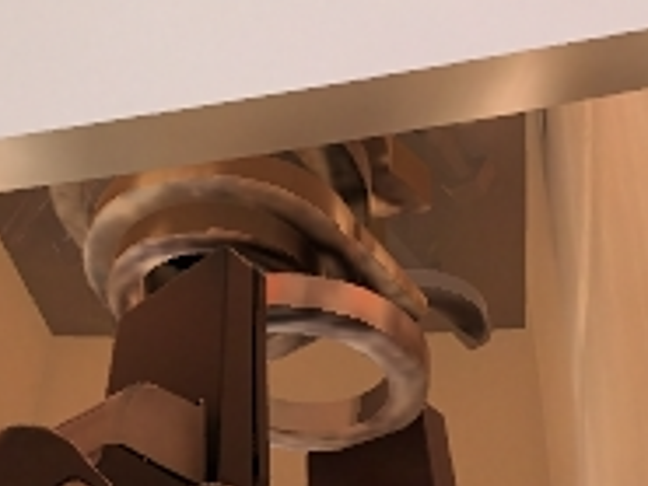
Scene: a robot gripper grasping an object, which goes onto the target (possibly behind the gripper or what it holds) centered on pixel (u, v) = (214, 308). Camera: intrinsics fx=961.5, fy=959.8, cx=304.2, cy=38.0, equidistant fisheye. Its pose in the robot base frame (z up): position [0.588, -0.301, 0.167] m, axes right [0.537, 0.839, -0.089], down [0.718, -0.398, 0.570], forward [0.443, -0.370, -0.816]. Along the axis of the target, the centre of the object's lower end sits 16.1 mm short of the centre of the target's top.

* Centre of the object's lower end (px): (301, 355)
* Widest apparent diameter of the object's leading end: 255 px
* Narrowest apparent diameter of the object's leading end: 145 px
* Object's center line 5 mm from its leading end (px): (297, 384)
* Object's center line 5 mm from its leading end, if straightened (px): (297, 384)
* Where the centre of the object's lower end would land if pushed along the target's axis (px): (311, 270)
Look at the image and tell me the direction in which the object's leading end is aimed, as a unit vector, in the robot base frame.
[-0.01, 0.02, -1.00]
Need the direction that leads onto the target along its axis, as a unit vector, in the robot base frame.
[0.00, 0.00, -1.00]
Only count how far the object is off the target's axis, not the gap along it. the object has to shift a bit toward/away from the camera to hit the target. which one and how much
away, 13.0 mm
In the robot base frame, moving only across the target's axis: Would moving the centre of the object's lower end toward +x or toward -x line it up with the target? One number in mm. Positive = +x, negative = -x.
0.9
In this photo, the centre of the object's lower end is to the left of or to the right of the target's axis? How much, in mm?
Right, 14.0 mm
